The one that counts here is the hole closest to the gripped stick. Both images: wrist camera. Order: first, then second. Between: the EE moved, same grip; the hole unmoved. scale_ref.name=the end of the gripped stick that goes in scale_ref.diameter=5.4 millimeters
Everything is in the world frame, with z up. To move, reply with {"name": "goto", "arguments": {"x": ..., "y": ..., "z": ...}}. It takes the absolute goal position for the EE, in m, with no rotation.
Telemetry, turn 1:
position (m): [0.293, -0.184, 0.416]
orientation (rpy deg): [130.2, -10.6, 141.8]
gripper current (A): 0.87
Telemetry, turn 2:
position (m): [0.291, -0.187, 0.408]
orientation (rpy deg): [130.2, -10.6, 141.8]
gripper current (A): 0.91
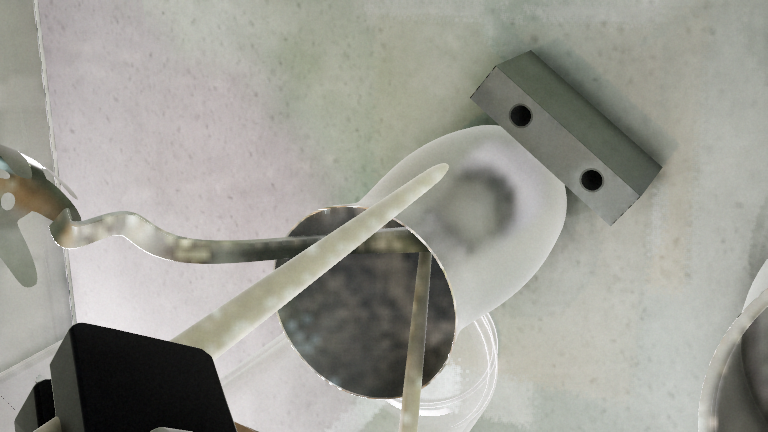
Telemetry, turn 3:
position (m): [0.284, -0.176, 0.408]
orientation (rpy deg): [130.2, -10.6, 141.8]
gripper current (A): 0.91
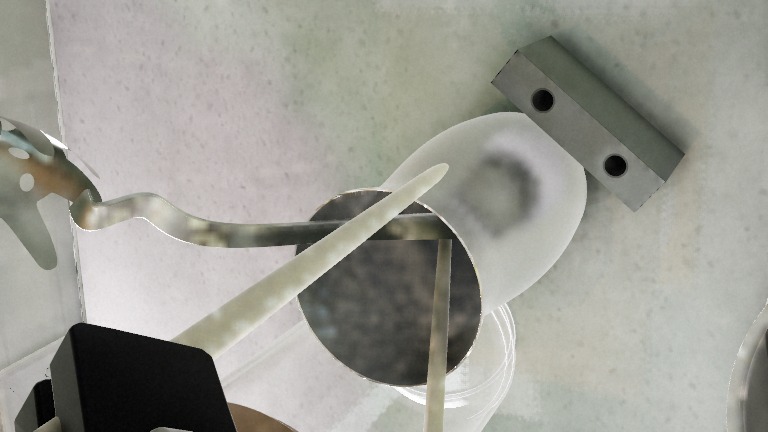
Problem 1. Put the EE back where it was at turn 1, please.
{"name": "goto", "arguments": {"x": 0.293, "y": -0.184, "z": 0.416}}
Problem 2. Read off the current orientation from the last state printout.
[130.2, -10.6, 141.8]
